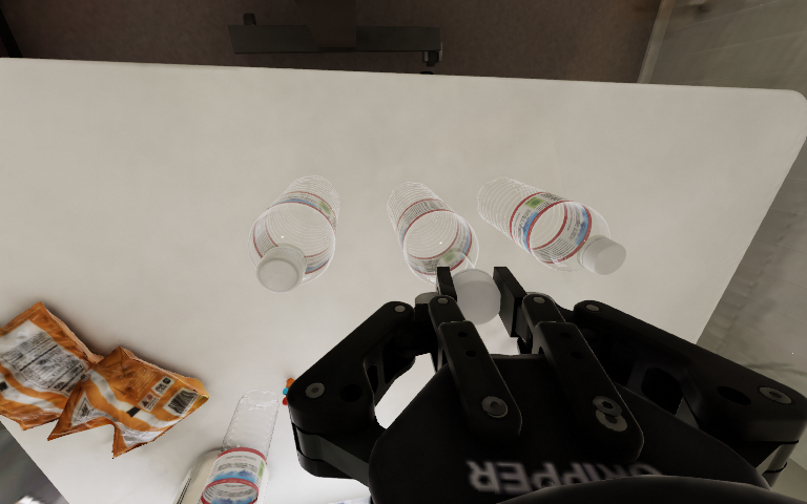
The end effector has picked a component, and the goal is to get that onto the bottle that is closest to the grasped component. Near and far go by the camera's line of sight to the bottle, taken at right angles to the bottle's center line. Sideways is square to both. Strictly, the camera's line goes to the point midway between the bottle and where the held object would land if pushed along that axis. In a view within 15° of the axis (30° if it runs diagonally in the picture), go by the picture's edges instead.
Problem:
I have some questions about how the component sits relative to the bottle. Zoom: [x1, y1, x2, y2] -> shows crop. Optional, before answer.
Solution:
[360, 190, 520, 350]
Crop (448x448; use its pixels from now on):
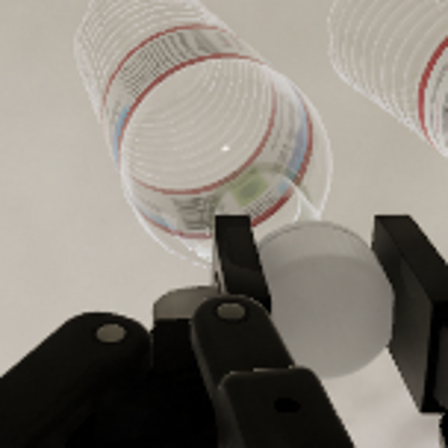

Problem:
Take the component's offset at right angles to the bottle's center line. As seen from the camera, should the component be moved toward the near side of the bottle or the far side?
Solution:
far

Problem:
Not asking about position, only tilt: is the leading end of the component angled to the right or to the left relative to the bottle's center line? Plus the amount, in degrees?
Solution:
7° right

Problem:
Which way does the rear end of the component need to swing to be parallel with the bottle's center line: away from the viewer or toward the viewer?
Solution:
away

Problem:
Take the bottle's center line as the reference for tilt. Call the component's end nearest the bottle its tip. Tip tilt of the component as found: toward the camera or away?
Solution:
As found, the tip is tilted 11° away from the camera.

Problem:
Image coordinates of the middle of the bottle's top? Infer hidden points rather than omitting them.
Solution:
(260, 214)

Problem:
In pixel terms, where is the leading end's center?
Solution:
(309, 283)

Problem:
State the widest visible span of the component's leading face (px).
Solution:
142

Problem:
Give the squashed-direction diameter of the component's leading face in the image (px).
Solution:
122

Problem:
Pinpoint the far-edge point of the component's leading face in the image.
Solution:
(343, 334)

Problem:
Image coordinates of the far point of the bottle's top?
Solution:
(286, 251)

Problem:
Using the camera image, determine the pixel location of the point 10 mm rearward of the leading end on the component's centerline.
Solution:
(318, 307)

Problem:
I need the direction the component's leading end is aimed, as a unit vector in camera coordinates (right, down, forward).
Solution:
[0.04, -0.33, 0.94]

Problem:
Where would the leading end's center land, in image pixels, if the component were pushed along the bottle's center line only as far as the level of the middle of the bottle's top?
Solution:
(232, 175)

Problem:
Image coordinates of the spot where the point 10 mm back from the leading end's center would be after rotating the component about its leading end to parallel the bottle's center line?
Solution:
(328, 310)
